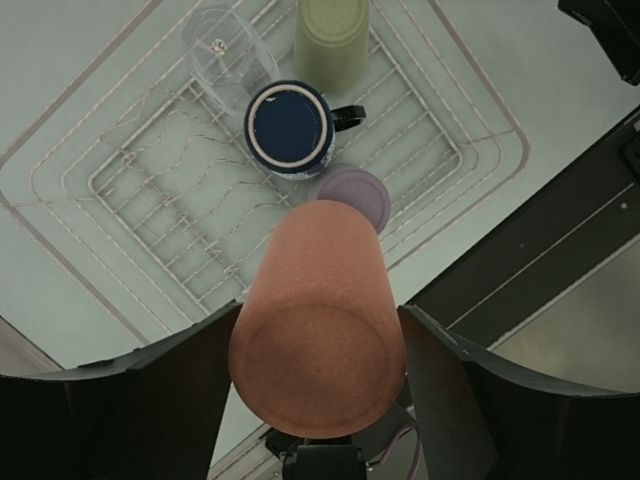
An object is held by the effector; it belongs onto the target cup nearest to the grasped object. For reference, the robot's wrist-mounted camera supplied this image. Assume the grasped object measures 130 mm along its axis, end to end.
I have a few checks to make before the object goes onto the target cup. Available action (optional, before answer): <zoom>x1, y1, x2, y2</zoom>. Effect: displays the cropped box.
<zoom>180, 90, 490, 400</zoom>
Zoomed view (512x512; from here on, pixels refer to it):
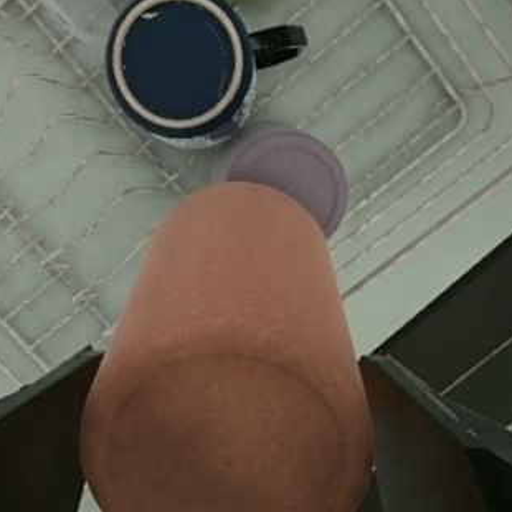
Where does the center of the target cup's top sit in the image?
(286, 196)
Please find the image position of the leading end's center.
(237, 274)
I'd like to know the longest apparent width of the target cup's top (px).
124
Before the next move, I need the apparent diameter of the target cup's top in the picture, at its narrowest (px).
120
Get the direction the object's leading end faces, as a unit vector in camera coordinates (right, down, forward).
[0.03, -0.26, 0.96]
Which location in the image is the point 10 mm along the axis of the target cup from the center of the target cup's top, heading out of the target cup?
(288, 198)
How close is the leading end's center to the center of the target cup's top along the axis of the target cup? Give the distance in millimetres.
Can't tell exactly from nearly end-on: about 0 to 16 mm. A side view would settle it.
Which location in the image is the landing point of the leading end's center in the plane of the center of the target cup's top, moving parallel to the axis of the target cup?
(237, 267)
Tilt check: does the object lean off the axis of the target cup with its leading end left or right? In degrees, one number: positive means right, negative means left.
1
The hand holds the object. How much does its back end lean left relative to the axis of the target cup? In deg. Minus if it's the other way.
1
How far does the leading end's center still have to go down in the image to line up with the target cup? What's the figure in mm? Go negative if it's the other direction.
-35.2
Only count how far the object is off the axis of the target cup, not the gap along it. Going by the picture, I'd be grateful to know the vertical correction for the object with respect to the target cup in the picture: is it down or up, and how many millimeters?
Up, 35.2 mm
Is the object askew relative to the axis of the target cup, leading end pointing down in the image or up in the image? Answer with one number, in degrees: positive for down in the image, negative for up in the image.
-4
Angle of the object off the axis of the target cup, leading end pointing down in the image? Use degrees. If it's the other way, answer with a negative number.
-4
